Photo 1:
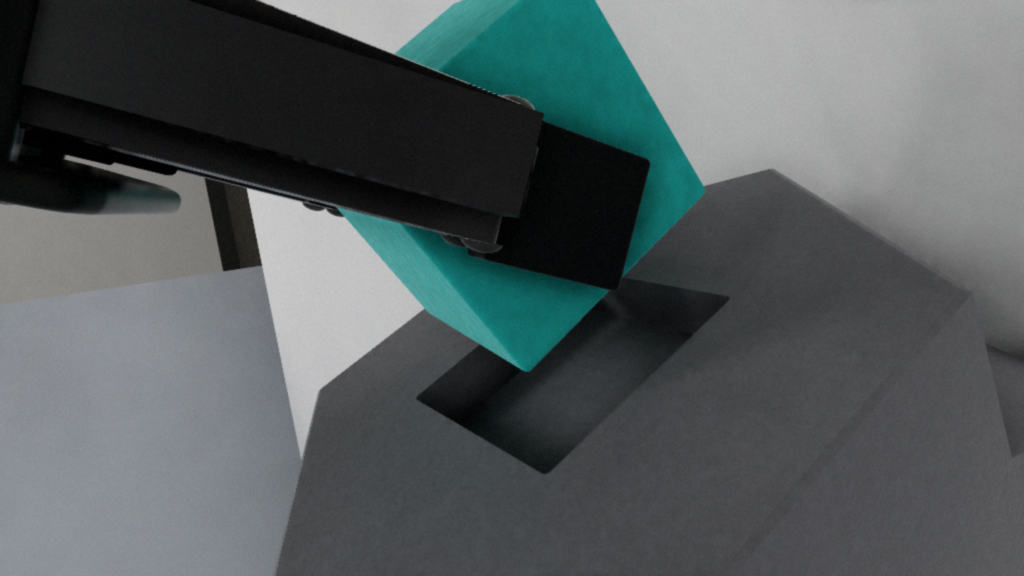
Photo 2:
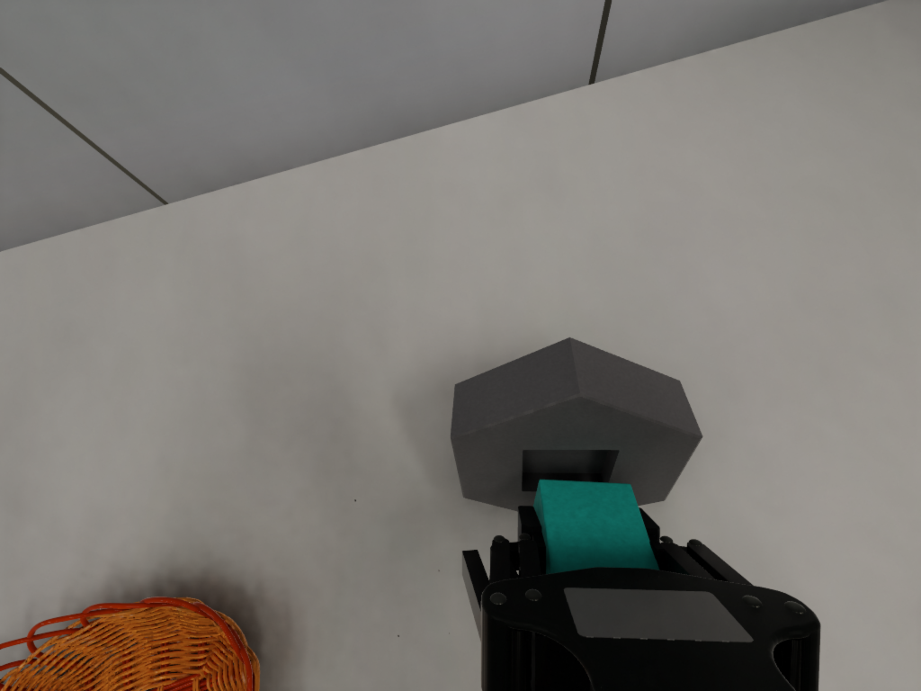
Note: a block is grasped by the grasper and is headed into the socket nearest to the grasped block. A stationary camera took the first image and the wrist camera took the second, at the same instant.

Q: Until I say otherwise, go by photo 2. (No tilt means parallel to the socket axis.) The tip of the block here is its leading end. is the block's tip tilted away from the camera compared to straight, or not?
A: yes

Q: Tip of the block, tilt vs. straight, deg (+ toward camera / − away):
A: -8.5°

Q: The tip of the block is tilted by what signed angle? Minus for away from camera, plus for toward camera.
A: -8.5°

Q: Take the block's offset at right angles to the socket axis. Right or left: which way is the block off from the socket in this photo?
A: It's off to the right.

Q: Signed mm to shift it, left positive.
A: 2.3 mm

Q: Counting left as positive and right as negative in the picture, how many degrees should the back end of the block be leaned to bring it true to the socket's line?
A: 3.0°

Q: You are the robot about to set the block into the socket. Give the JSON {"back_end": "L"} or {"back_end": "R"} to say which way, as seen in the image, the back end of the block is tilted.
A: {"back_end": "R"}

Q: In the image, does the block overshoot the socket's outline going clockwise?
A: Yes.

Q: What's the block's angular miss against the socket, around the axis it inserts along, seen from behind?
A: 6.4 degrees clockwise

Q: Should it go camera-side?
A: Yes.
